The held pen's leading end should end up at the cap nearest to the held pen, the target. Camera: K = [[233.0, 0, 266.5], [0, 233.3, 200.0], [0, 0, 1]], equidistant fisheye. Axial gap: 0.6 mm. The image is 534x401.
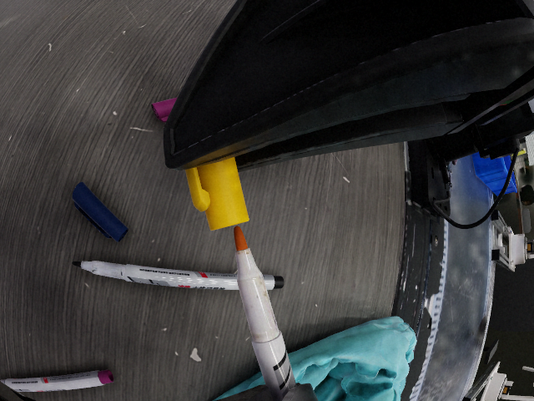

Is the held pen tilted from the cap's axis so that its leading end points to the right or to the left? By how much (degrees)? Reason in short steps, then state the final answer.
Leading end at [236, 226]
50 mm back along its center line: [275, 368]
If it were straight, that would be at [277, 363]
The difference has a component of 3.1 px to the left
At about 2.94 px/mm, that's 3.1 / 2.94 = 1.1 mm
Its back end leans asin(1.1 / 50) = 1° that way, so its leading end points to the right
Final answer: right, 1°

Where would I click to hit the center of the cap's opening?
[229, 225]

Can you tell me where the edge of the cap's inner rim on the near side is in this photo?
[229, 226]

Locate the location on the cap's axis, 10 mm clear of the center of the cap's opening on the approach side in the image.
[239, 261]

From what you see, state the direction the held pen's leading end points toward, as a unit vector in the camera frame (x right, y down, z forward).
[-0.24, -0.96, 0.12]

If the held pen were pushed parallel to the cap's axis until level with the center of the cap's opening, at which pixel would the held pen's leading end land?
[235, 224]
